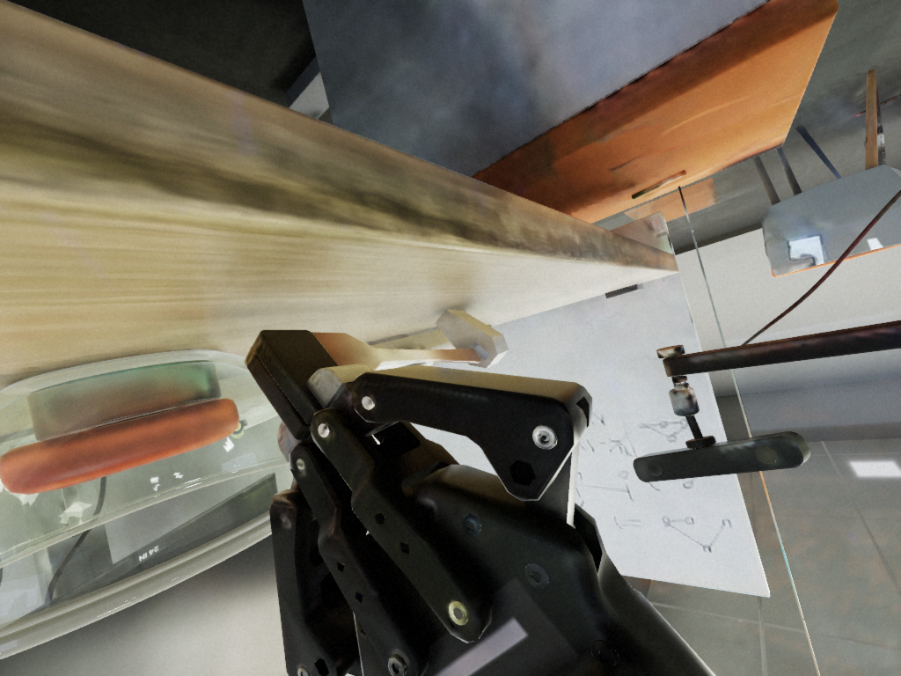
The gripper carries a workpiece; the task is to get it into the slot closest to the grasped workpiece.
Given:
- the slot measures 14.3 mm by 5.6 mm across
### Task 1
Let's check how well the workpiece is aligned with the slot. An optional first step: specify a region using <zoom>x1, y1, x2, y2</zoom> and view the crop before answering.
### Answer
<zoom>440, 320, 540, 420</zoom>
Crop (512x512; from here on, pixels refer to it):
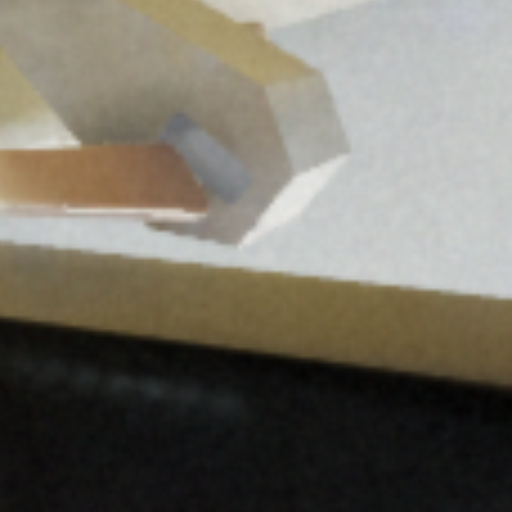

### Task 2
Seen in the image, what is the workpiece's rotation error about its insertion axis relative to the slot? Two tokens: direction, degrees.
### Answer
clockwise 15

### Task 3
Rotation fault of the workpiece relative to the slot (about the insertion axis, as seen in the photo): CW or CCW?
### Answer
CW

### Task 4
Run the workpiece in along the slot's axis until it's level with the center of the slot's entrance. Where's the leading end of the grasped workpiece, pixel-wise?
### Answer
[195, 178]

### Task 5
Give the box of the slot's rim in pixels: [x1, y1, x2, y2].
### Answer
[154, 108, 256, 207]

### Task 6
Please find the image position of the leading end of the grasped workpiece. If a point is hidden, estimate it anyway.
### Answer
[188, 181]

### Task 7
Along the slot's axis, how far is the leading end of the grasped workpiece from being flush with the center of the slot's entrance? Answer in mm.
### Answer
Unclear when looking along the axis: probably 0 to 20 mm. A look from the side would settle it.

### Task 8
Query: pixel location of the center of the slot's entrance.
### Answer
[205, 158]

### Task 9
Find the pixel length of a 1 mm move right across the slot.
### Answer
7.0

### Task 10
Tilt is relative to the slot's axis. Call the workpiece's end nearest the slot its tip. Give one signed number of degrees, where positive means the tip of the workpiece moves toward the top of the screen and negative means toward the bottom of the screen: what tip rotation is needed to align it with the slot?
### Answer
4

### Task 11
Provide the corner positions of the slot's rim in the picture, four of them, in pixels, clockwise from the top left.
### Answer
[179, 108], [256, 177], [231, 207], [154, 139]

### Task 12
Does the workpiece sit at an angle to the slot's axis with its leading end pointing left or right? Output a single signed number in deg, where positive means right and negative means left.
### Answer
13

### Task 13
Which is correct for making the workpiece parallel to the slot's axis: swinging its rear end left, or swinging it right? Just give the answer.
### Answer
right

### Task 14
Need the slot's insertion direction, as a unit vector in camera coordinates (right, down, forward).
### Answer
[0.30, -0.04, 0.95]

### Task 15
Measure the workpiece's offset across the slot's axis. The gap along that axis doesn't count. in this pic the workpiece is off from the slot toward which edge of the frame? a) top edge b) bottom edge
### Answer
b

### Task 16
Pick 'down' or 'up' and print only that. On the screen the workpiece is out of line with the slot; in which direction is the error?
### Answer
down

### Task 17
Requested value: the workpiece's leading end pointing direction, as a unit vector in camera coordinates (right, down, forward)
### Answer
[0.50, 0.04, 0.86]

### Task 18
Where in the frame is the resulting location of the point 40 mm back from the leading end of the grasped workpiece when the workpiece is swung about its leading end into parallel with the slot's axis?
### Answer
[107, 211]
